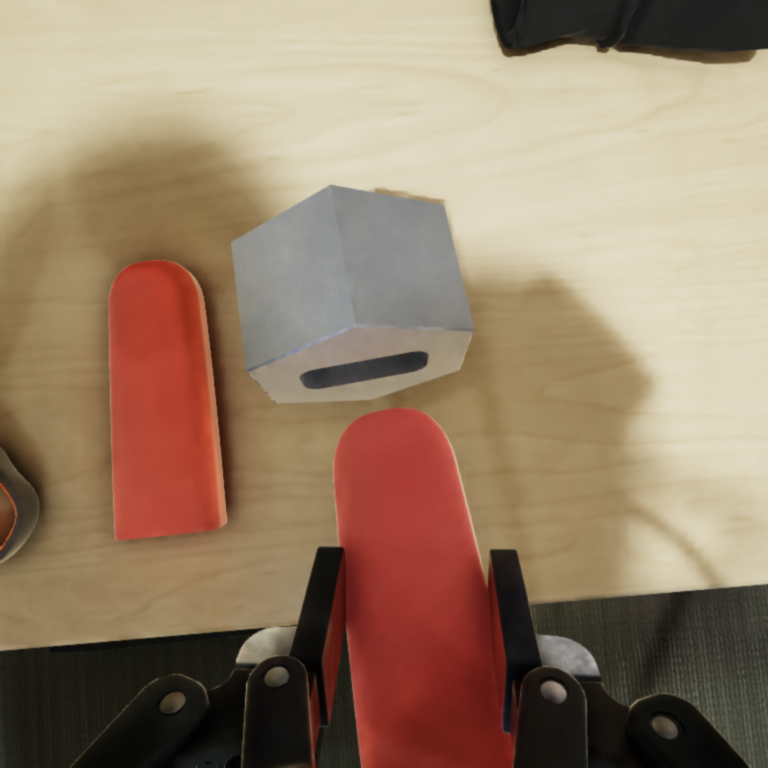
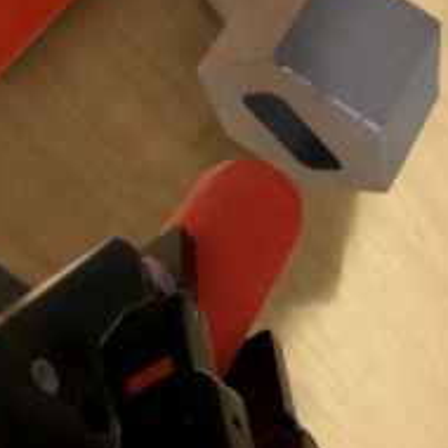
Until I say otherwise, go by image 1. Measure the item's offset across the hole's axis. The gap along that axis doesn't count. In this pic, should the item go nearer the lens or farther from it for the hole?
Nearer
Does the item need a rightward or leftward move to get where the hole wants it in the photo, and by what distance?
Leftward, 3.9 mm
